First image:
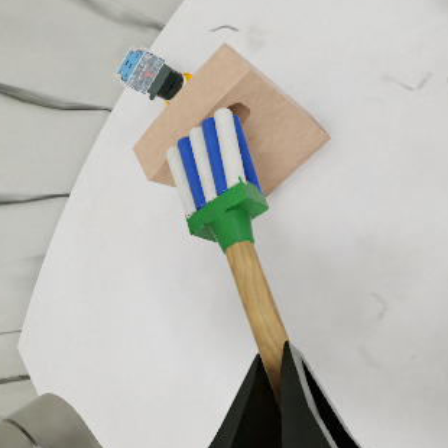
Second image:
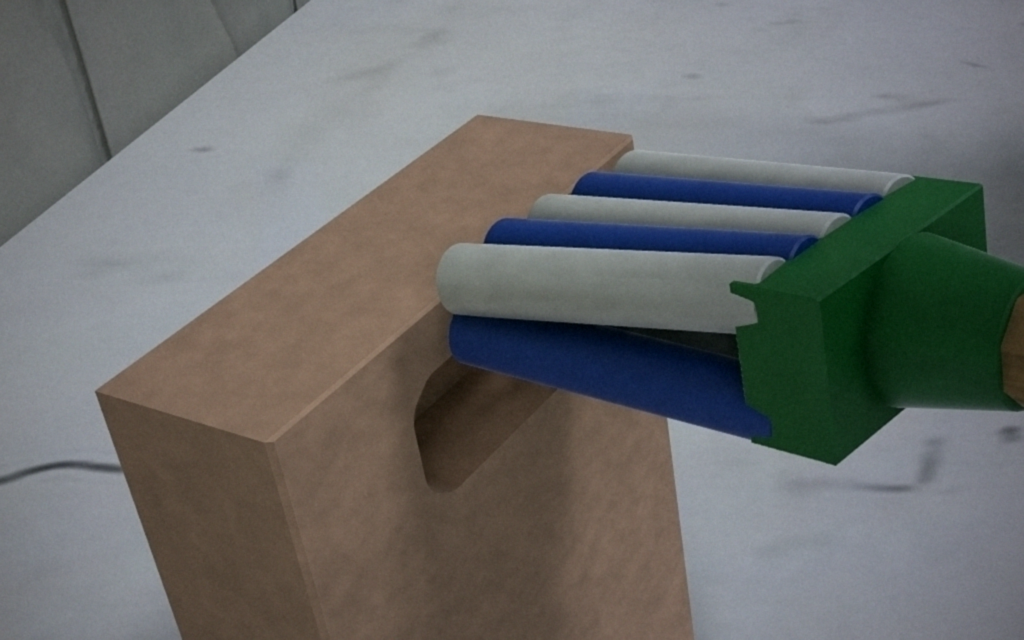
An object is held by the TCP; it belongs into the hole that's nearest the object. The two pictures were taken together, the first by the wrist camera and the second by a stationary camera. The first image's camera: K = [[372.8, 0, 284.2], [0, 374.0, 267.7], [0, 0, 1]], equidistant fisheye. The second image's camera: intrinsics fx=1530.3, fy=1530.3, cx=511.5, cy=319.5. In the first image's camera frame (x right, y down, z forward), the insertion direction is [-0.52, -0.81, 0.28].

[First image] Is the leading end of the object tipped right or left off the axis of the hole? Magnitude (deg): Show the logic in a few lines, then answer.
Leading end at [201, 135]
50 mm back along its center line: [227, 215]
If it were straight, that would be at [247, 206]
The difference has a component of 21.2 px left
At about 2.25 px/mm, that's 21.2 / 2.25 = 9.4 mm
Its back end leans asin(9.4 / 50) = 11° that way, so its leading end points right
Answer: right, 11 degrees
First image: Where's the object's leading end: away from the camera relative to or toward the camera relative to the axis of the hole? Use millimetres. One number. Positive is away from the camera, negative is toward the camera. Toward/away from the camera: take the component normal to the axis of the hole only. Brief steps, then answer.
The first image: leading end at [201, 135], hole at [219, 132]
The second image: leading end at [551, 251], hole at [510, 369]
Let g be the gap along the axis, d the offset away from the first image's camera, and s the offset to the right in the first image
s ≈ -8.6 mm
In the first image it looks -4.2 mm out along the axis: 0.77 g + 0.63 d + 0.02 s = -4.2
In the second image it looks -16.2 mm across the axis (down is positive): 0.95 d - 0.32 s = -16.2
Solving: g = 11.1 mm, d = -19.9 mm
Answer: -19.9
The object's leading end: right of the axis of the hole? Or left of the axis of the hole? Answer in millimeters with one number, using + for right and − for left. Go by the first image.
-8.6
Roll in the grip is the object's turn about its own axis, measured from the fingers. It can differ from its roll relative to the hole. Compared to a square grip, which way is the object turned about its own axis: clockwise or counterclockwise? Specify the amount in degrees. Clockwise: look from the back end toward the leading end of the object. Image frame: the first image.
clockwise, 1 degree
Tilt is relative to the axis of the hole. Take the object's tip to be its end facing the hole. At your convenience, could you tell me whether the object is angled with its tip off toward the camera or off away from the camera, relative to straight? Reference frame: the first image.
Away
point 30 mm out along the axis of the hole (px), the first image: [243, 168]
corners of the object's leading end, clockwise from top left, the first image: [162, 152], [224, 103], [241, 118], [181, 163]
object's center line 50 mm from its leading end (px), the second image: [885, 315]
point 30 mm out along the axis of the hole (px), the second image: [698, 415]
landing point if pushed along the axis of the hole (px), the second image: [481, 238]
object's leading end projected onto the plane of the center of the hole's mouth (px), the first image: [192, 122]
